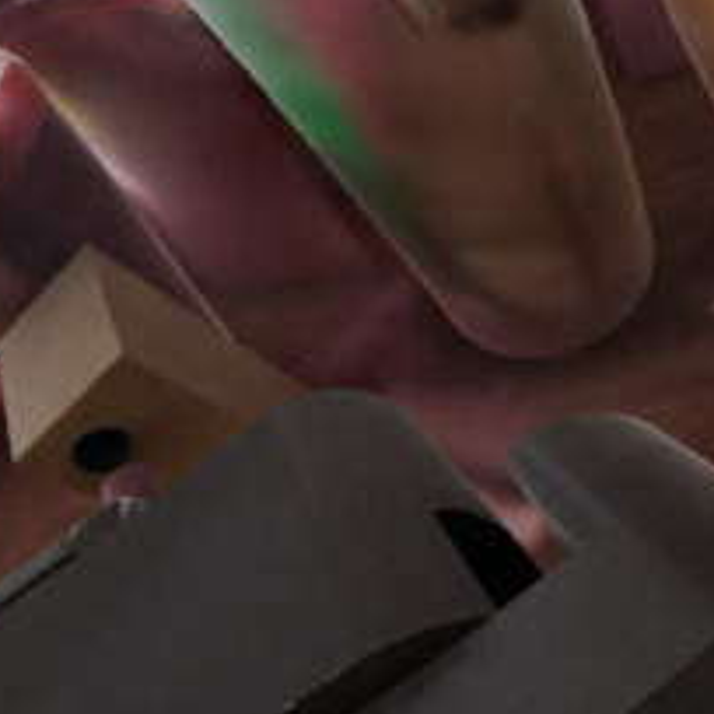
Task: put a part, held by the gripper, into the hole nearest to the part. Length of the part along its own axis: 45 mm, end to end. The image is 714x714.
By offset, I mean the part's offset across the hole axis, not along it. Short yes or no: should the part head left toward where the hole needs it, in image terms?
Yes
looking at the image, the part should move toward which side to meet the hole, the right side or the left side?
the left side
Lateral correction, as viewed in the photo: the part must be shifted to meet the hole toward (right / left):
Left
